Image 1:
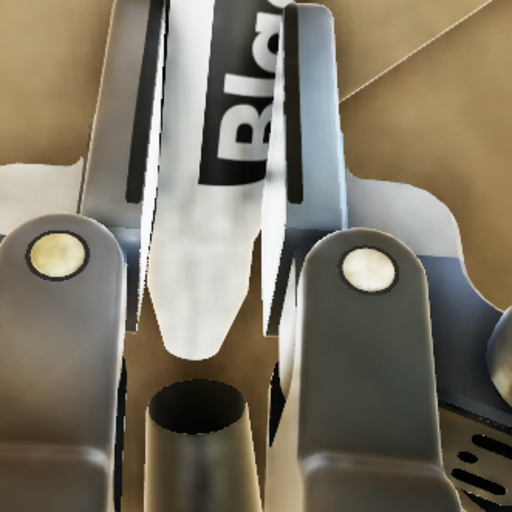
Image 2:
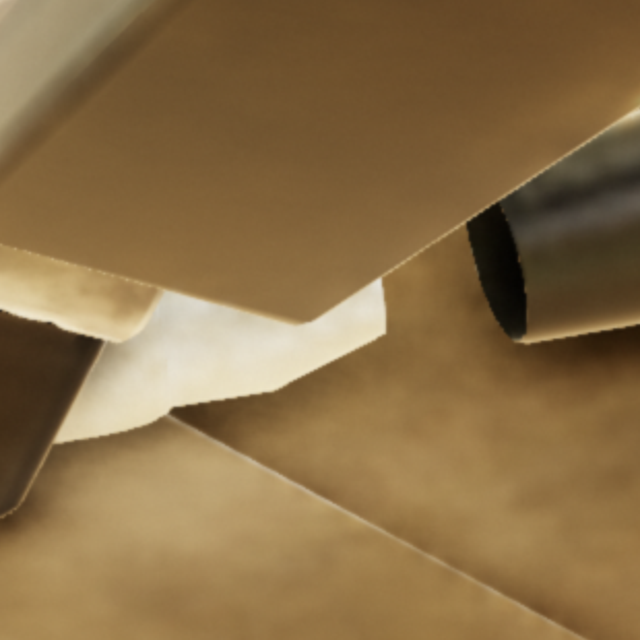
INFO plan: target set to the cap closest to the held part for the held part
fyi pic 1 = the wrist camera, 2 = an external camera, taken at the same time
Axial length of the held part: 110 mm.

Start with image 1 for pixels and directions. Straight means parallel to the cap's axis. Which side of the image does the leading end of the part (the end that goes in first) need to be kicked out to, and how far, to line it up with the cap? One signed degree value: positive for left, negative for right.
-7°

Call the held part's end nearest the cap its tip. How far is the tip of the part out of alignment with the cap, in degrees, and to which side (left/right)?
7 degrees, left
